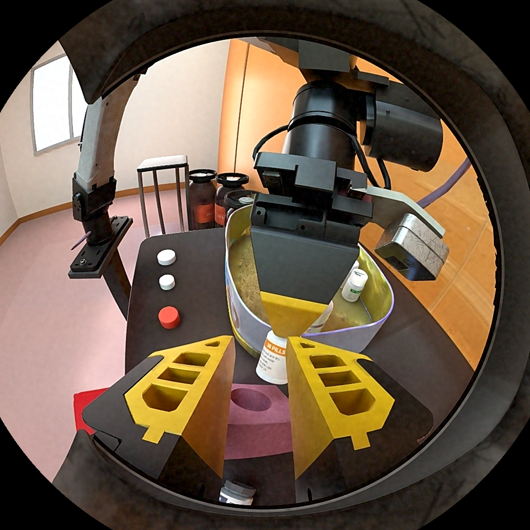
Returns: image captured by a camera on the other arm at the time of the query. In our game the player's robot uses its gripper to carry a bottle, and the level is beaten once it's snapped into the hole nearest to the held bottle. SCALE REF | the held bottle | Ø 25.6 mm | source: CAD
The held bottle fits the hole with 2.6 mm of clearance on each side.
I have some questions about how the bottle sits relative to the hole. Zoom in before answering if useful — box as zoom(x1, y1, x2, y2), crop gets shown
zoom(180, 320, 310, 450)
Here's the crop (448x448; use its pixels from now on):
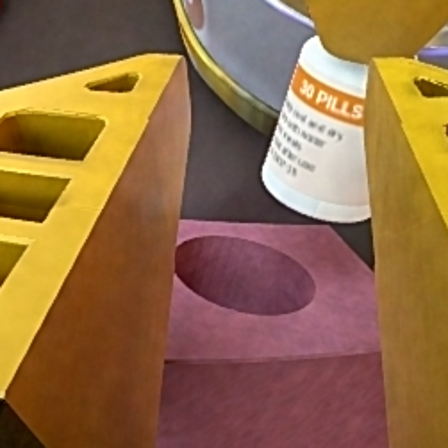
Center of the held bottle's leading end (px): (319, 192)
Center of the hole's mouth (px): (244, 273)
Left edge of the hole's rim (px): (173, 250)
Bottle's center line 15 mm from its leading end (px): (341, 131)
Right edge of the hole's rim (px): (315, 293)
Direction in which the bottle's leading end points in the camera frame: [-0.29, 0.96, -0.03]
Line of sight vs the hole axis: 59.1 degrees
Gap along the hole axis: 20.3 mm
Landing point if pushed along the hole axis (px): (294, 269)
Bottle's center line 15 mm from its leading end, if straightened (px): (338, 129)

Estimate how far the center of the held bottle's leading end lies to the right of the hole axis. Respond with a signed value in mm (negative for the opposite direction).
9.9

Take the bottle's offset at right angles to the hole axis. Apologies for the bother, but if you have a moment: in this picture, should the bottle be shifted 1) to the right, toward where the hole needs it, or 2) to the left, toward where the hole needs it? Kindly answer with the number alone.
2

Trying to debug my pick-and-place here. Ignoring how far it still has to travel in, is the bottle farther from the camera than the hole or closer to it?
Farther

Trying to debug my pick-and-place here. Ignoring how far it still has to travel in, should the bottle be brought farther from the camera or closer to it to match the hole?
Closer

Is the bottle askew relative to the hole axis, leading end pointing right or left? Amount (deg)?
2.2 degrees left

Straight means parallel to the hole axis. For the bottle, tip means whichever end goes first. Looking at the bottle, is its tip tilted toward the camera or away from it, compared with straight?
away

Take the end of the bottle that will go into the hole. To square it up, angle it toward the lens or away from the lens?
Toward the lens
